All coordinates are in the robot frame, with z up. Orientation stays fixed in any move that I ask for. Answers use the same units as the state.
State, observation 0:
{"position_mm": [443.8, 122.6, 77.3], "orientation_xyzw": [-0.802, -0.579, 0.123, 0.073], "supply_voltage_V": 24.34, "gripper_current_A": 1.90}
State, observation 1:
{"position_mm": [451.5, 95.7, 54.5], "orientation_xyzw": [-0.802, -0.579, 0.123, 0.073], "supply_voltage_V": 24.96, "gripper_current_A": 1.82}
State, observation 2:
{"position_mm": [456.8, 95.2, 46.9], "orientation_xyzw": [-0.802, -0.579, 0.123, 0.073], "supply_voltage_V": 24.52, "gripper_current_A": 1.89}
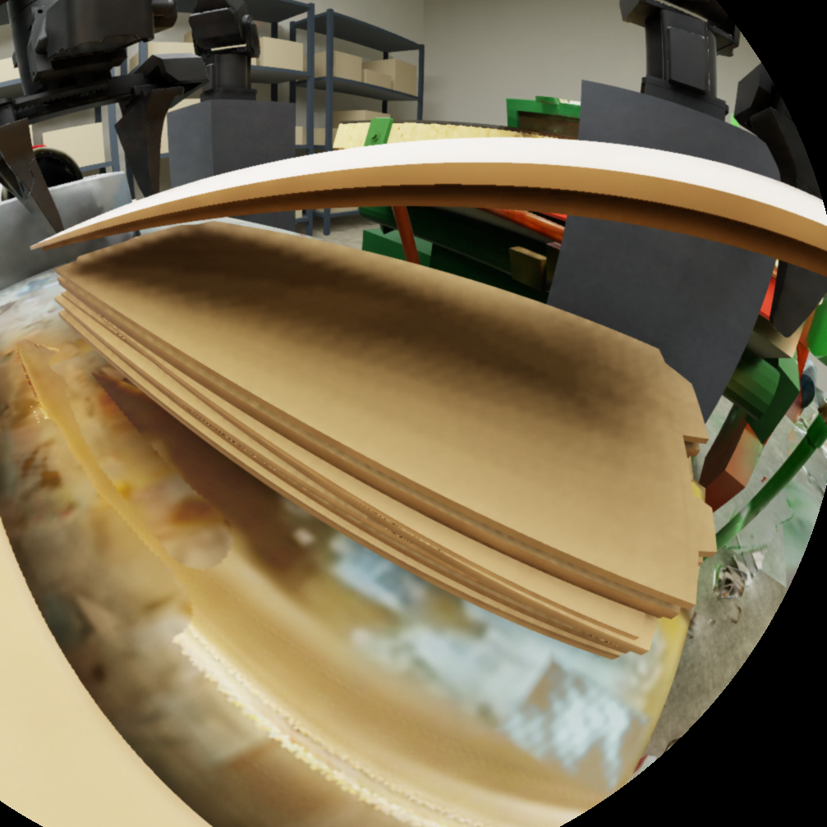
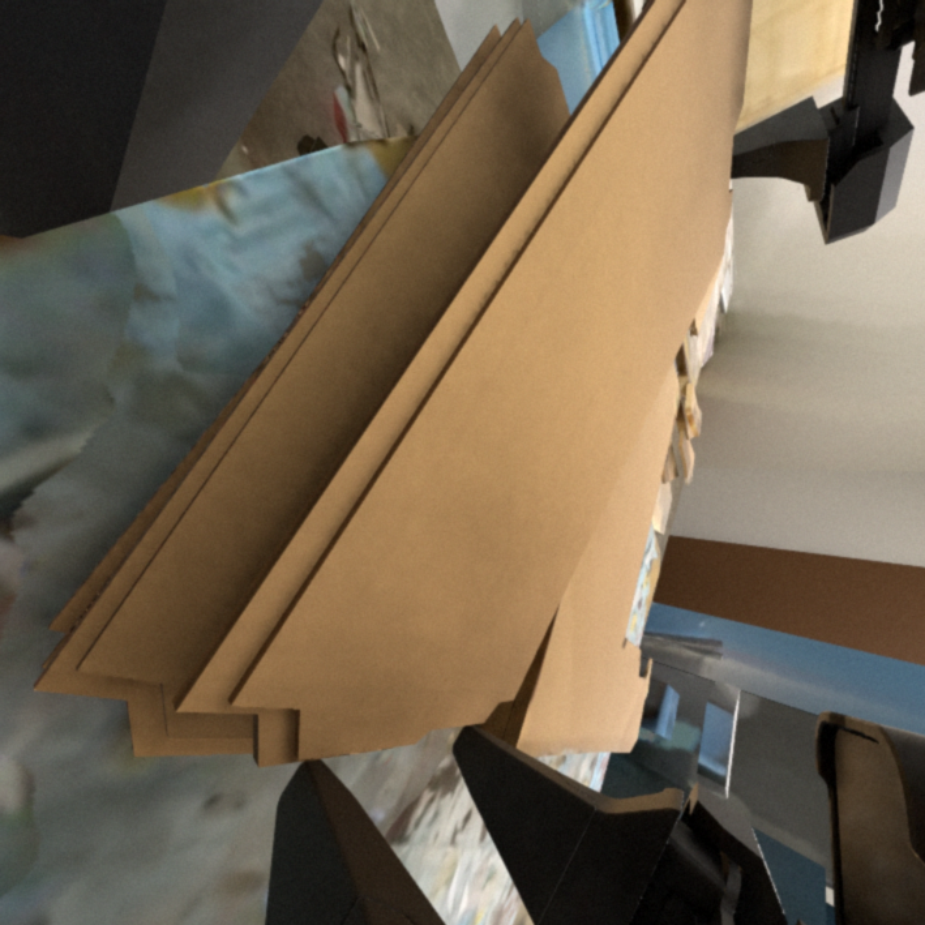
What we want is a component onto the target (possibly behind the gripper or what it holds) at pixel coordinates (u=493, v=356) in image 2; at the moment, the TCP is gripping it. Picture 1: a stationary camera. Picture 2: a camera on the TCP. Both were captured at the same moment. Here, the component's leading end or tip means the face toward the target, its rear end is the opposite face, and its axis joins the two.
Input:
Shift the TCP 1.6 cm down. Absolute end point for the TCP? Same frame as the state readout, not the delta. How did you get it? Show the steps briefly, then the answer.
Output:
Now at [456.8, 95.2, 46.9]
Move by [0.0, 0.0, -16.0]
x: 456.8 + 0.0 = 456.8
y: 95.2 + 0.0 = 95.2
z: 46.9 - 16.0 = 30.9
Answer: [456.8, 95.2, 30.9]
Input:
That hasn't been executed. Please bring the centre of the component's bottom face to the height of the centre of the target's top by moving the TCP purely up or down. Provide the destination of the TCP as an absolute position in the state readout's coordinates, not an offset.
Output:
[456.8, 95.2, 2.2]
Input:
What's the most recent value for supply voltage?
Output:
24.52 V
